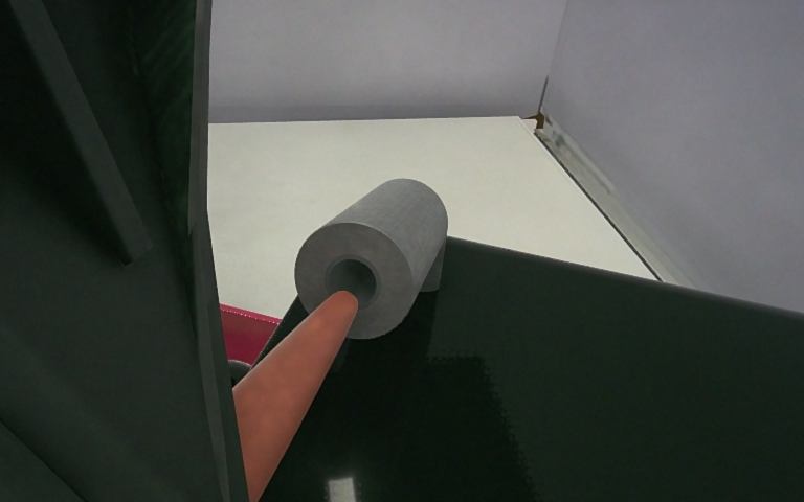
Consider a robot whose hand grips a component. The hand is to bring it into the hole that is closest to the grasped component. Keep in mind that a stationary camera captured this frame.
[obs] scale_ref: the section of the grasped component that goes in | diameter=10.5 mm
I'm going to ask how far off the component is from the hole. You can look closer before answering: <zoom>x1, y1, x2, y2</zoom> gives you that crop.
<zoom>260, 190, 470, 400</zoom>
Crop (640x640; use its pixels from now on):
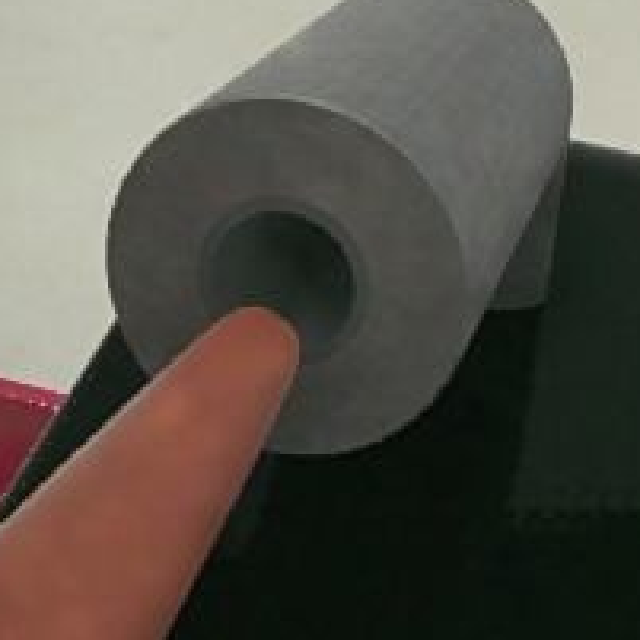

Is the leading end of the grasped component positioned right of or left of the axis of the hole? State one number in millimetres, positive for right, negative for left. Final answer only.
1

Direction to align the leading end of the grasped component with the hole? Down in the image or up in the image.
Up

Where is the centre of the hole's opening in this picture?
[282, 282]

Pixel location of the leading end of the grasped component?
[261, 341]

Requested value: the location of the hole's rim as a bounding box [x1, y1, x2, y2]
[211, 210, 355, 352]

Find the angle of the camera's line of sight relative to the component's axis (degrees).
29 degrees

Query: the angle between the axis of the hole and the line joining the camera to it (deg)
27 degrees

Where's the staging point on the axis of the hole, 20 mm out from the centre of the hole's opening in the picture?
[189, 392]

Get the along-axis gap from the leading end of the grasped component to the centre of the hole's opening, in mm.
9 mm

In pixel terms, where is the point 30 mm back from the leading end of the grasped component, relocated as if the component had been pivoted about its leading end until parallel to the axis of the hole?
[84, 561]

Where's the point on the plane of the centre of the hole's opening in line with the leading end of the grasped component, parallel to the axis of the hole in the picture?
[300, 293]
